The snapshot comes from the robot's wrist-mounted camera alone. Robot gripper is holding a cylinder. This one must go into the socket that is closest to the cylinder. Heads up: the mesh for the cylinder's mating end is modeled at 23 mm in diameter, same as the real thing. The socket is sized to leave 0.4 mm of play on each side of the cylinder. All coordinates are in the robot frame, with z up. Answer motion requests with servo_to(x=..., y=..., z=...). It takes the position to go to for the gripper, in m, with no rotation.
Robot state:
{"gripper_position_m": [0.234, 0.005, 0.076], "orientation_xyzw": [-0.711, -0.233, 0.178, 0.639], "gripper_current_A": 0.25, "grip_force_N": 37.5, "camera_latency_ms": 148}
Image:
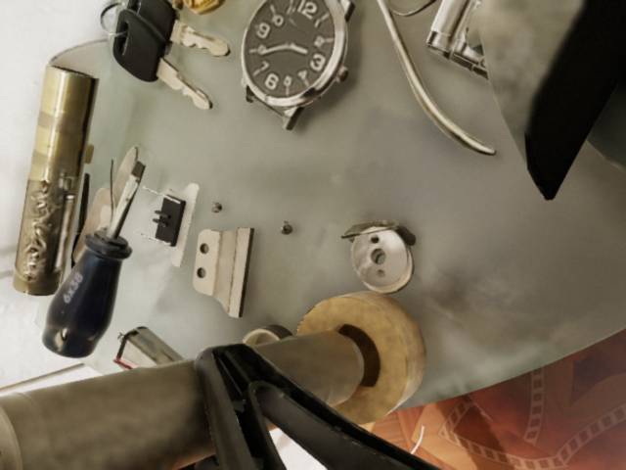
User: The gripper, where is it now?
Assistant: [0.234, 0.005, 0.076]

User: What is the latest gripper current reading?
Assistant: 0.25 A

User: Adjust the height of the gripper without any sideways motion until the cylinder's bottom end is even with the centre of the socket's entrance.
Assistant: servo_to(x=0.234, y=0.005, z=0.075)
